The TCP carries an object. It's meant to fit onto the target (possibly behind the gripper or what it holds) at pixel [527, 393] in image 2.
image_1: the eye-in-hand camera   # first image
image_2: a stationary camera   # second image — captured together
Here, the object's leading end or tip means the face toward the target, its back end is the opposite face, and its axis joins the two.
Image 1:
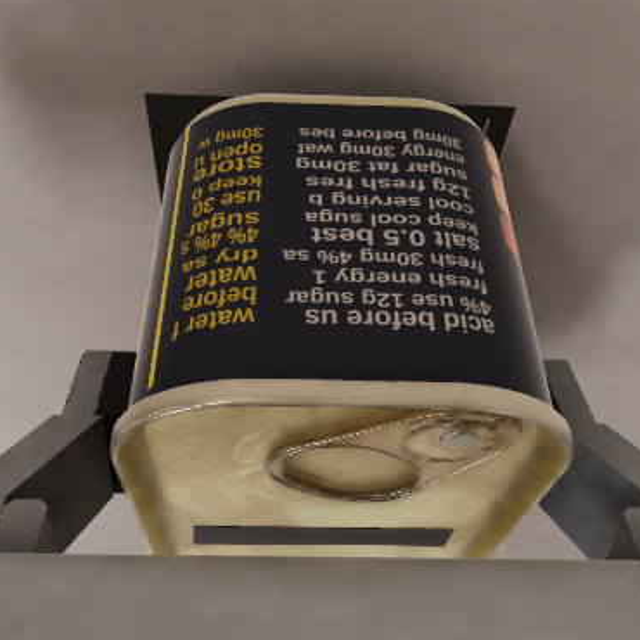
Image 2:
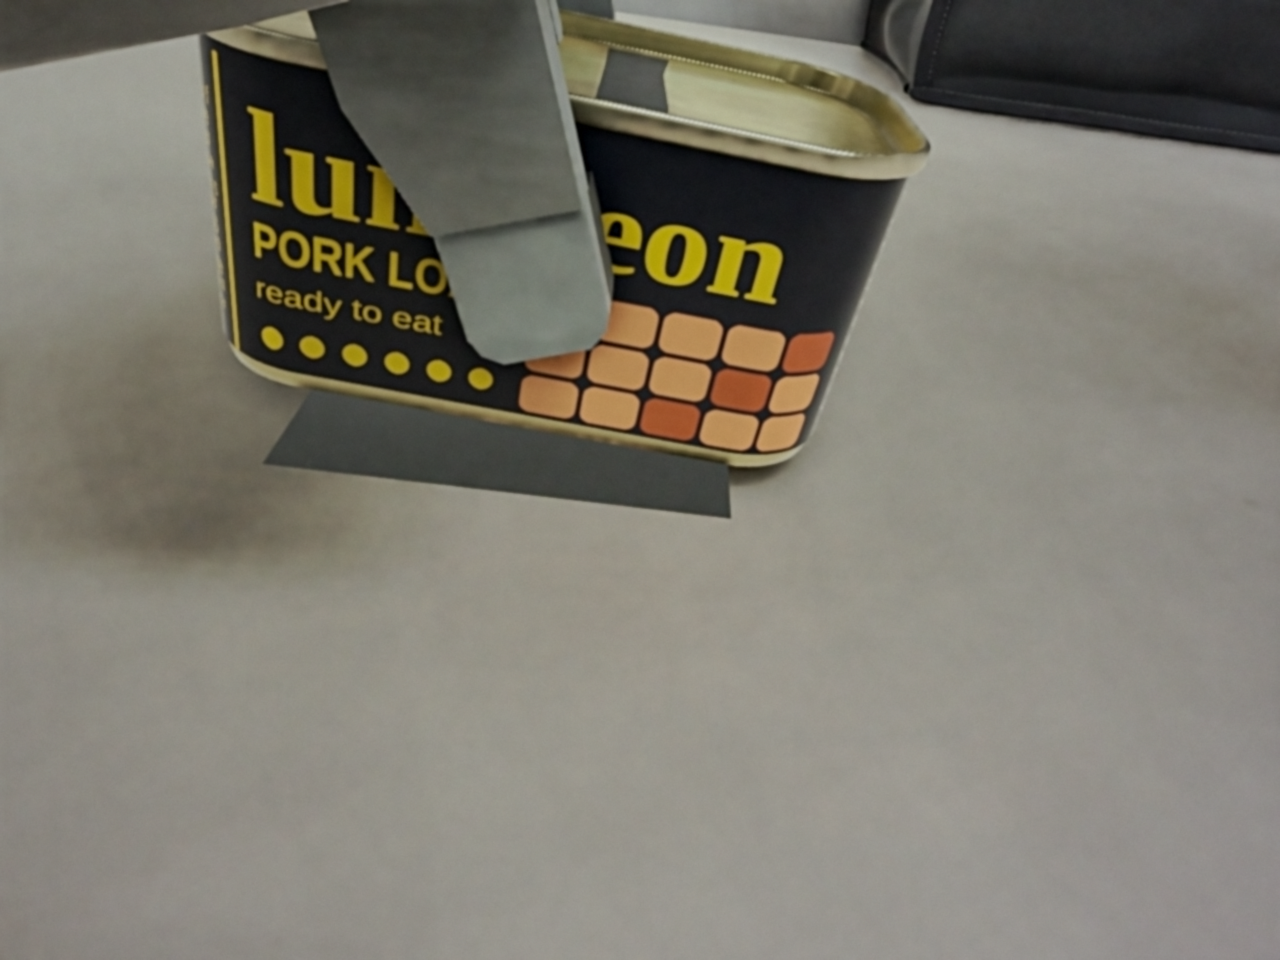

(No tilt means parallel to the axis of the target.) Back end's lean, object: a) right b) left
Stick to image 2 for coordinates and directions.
a
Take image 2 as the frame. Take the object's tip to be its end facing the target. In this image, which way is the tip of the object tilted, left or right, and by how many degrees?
Left, 4 degrees
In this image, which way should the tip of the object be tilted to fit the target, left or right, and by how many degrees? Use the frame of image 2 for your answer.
Right, 4 degrees
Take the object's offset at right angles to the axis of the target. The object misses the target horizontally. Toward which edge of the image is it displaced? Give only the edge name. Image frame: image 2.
right
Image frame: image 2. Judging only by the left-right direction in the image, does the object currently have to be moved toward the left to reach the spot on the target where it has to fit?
Yes
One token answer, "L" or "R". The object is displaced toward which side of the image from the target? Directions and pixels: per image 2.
R
